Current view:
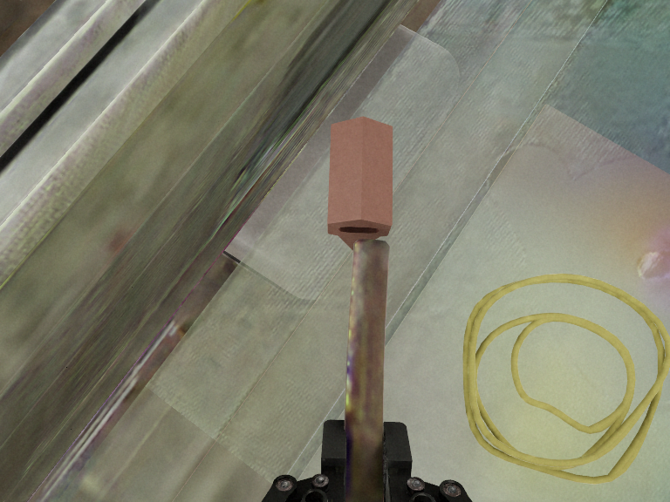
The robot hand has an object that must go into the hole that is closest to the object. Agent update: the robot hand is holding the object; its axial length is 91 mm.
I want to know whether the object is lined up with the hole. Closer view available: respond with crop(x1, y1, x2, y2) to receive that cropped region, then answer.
crop(230, 170, 450, 390)
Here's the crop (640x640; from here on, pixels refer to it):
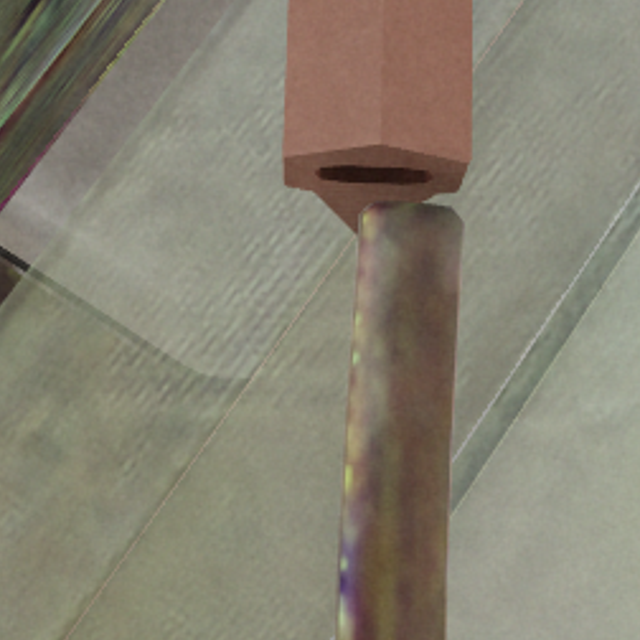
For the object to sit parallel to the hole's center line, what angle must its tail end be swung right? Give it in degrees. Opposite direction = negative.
1
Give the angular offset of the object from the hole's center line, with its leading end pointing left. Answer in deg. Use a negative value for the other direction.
-1
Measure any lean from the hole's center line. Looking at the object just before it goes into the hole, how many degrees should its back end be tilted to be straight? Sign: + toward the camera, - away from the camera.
+3°
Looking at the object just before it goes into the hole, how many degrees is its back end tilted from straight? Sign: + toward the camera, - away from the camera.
-3°
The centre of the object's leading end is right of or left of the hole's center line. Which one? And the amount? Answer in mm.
4.7 mm right
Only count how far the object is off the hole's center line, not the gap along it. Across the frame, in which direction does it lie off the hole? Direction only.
right
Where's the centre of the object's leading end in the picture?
(410, 205)
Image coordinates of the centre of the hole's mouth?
(374, 175)
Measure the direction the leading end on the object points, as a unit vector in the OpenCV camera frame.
[0.04, -0.98, 0.20]
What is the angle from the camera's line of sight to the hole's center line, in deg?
74
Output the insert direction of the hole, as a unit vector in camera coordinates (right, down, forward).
[0.03, -0.97, 0.24]
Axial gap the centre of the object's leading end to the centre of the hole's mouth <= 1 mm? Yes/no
No
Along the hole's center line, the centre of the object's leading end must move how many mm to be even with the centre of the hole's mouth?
4.3 mm
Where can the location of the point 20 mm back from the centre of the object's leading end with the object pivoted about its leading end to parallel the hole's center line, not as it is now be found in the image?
(408, 365)
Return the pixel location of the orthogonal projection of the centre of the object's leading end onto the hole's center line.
(373, 208)
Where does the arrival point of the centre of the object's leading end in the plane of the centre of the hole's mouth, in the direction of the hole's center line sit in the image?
(411, 172)
